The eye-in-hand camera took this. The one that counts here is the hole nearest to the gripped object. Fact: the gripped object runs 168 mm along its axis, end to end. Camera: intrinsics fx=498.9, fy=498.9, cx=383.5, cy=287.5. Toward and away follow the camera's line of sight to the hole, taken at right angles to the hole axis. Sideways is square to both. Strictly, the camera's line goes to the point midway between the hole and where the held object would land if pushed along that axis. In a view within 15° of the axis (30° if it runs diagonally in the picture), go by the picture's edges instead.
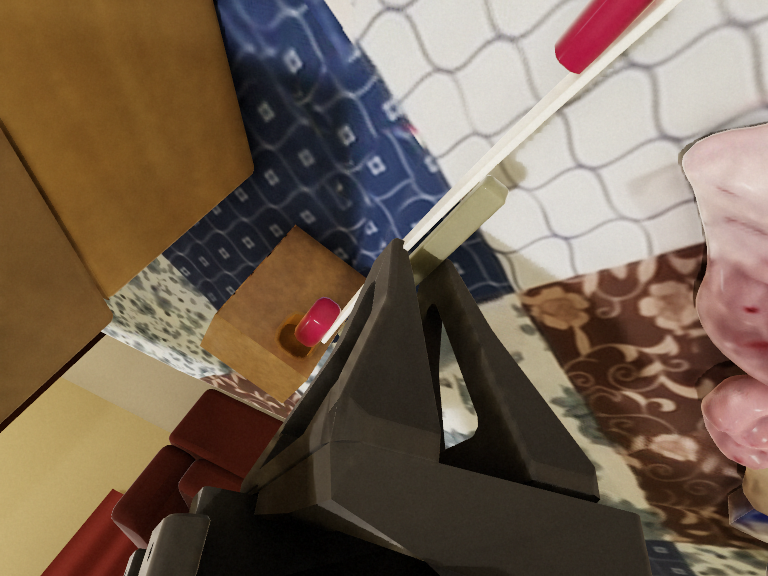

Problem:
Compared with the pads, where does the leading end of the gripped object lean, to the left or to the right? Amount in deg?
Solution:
Left, 1 degree

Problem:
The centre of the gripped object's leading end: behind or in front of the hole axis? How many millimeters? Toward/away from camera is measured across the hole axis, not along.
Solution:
In front, 0.3 mm
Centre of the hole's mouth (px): (299, 335)
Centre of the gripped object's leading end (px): (308, 332)
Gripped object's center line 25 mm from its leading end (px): (332, 306)
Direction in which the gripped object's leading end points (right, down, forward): [-0.47, 0.46, 0.75]
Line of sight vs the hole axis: 30 degrees
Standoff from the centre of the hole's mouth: 7.2 mm
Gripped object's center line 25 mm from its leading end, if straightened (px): (331, 306)
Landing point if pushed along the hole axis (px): (302, 339)
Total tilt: 1 degree
